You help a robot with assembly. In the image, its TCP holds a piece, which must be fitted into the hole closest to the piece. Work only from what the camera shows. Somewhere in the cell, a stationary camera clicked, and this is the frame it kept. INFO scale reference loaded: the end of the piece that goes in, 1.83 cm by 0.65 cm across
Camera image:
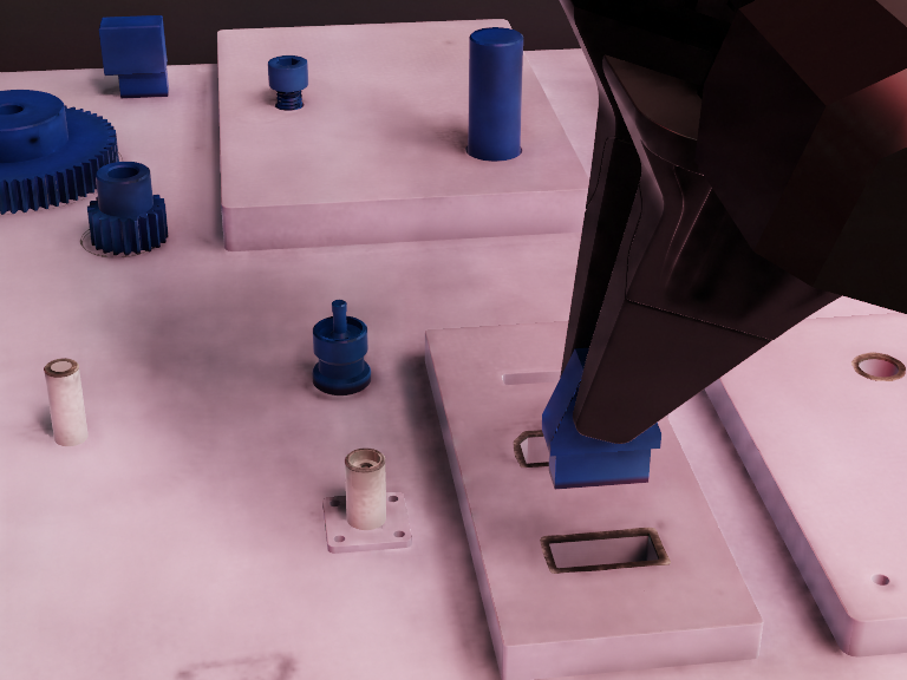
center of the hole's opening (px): [603, 550]
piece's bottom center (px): [598, 476]
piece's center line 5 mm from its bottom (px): [599, 454]
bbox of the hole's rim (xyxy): [547, 532, 660, 568]
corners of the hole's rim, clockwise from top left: [547, 540], [649, 532], [660, 560], [556, 568]
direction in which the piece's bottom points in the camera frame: [0.00, 0.86, 0.50]
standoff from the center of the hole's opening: 17.4 mm
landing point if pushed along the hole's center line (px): [593, 547]
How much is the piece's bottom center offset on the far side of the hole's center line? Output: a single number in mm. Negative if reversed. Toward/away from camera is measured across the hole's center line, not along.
0.6
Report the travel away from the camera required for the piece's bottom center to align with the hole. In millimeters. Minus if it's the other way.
-0.6
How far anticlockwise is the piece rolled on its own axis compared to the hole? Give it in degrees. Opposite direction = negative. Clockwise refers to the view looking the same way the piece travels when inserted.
-0.6
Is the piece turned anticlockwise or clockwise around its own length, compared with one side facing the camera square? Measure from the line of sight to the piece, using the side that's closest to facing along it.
anticlockwise
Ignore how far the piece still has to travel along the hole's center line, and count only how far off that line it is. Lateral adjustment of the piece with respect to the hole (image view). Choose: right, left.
Right
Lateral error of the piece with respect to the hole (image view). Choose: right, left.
Left
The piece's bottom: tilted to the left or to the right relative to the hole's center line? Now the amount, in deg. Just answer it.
right, 0.2°
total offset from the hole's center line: 2.1 mm
